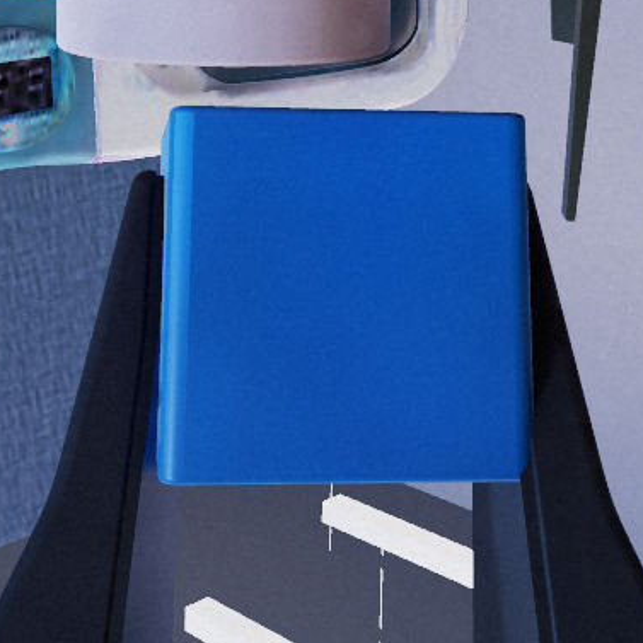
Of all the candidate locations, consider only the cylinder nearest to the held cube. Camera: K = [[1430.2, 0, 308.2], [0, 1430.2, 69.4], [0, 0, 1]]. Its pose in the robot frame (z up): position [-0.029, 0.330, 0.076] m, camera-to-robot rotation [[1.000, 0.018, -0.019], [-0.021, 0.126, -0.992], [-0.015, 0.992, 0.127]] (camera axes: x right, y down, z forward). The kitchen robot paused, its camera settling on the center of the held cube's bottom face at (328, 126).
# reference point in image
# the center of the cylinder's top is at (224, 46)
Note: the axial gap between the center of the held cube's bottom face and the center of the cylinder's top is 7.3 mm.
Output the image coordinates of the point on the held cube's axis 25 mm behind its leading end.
(325, 413)
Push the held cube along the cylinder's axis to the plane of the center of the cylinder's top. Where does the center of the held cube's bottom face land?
(329, 44)
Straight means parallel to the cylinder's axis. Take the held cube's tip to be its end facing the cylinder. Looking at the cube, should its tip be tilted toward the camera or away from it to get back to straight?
toward
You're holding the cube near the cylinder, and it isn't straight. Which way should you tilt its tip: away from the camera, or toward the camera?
toward
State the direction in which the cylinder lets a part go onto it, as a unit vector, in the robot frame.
[0.00, 0.00, -1.00]
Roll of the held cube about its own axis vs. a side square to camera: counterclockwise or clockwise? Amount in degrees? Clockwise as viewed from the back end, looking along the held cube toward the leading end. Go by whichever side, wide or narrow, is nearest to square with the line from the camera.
Clockwise, 8 degrees
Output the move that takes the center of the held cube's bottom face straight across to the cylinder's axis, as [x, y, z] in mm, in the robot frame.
[-9.1, 3.2, 0.0]
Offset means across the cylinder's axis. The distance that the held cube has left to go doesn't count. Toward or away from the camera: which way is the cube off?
Away from the camera
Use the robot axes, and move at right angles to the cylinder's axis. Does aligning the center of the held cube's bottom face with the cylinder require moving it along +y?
Yes
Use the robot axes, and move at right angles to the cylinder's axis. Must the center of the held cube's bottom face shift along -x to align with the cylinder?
Yes
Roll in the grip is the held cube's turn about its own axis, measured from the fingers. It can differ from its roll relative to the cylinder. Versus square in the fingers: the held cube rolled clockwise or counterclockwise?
Clockwise
